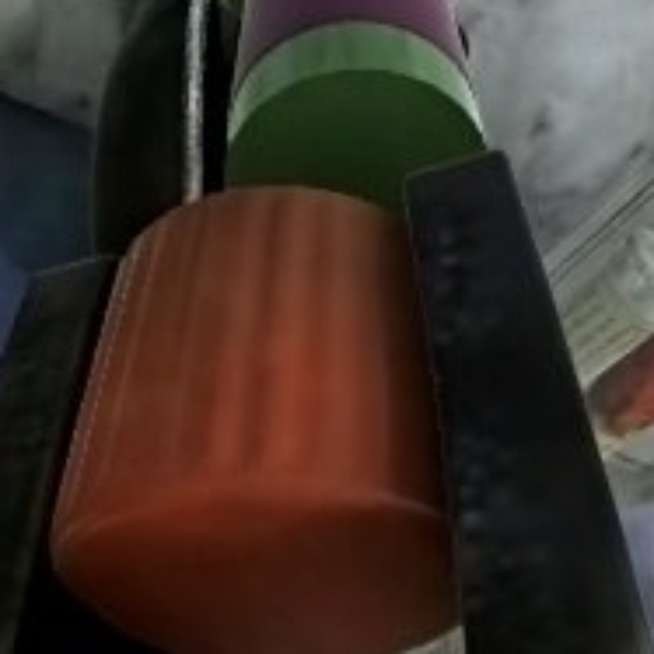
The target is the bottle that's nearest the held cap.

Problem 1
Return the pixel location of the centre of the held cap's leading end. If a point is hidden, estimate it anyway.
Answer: (286, 317)
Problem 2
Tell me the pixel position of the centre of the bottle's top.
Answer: (357, 186)
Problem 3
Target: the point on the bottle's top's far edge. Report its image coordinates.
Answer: (356, 285)
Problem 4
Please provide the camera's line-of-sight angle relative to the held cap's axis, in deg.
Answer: 47 degrees
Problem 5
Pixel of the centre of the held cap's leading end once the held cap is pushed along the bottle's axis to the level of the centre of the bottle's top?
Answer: (289, 225)
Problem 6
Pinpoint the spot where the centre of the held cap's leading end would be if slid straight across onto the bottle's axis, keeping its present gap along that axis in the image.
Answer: (364, 277)
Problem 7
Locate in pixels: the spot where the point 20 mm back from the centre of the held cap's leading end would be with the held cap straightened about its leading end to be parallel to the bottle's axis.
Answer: (278, 571)
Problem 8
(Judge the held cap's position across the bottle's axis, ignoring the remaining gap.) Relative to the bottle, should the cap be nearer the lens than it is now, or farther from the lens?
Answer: Nearer
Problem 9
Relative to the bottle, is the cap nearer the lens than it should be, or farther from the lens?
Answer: Farther
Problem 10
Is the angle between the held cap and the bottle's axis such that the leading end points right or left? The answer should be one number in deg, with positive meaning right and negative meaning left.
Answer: +1
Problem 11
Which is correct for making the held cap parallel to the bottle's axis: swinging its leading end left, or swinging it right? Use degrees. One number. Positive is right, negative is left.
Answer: -1
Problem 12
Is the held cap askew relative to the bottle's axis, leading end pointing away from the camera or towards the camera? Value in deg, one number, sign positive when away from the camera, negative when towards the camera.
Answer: -1
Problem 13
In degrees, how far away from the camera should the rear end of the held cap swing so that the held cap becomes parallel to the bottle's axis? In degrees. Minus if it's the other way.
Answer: -1
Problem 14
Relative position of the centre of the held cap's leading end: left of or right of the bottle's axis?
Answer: left
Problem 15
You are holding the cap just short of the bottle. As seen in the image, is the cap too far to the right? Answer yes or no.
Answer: No
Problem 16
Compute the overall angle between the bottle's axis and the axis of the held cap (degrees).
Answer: 2 degrees
